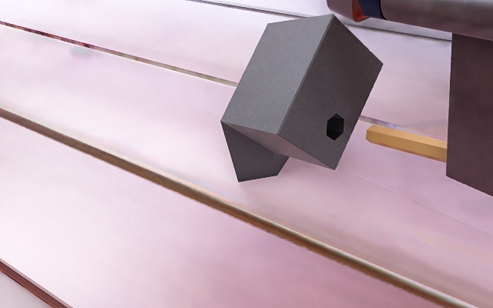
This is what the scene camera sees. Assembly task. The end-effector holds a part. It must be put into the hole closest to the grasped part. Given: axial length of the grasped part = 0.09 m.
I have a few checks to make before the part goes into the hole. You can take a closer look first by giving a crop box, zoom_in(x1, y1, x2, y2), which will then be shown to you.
zoom_in(280, 50, 450, 220)
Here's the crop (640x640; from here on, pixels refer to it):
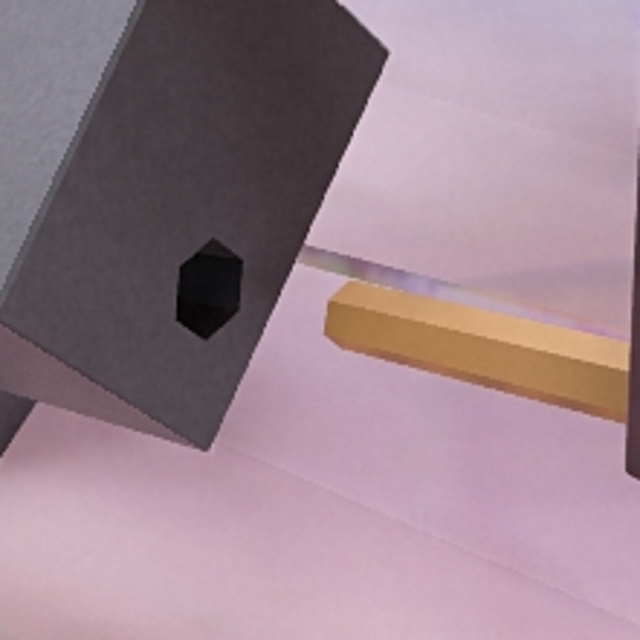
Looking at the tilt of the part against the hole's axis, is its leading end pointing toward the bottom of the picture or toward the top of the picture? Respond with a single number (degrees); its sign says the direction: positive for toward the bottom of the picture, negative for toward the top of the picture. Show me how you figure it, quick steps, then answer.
Leading end at [345, 314]
20 mm back along its center line: [549, 364]
If it were straight, that would be at [544, 350]
The difference has a component of 13.3 px toward the bottom of the picture
At about 12.49 px/mm, that's 13.3 / 12.49 = 1.1 mm
Its tail end leans asin(1.1 / 20) = 3° that way, so its leading end points toward the top of the picture
Answer: -3
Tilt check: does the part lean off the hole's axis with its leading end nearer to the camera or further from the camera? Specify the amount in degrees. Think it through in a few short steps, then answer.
If it were straight, the part would be seen about 51° from end-on
It's seen about 54° from end-on
Its tail end leans 54 - 51 = 3° further from the camera, so its leading end points nearer to the camera
Answer: 3° nearer
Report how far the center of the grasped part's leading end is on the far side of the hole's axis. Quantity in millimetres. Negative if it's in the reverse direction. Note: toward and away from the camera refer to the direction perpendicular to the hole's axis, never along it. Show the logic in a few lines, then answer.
Leading end at [345, 314], hole at [209, 289]
Gap along the axis ≈ 11.4 mm
Pushed straight in, it lands at [251, 297]
Its miss has a component of 42.6 px further from the camera
Scale that way ≈ 7.25 px/mm
Offset = 42.6 / 7.25 = 5.9 mm
Answer: 5.9
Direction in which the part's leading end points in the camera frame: [-0.58, -0.24, 0.78]
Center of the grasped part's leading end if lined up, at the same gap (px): [302, 306]
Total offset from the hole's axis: 5.9 mm
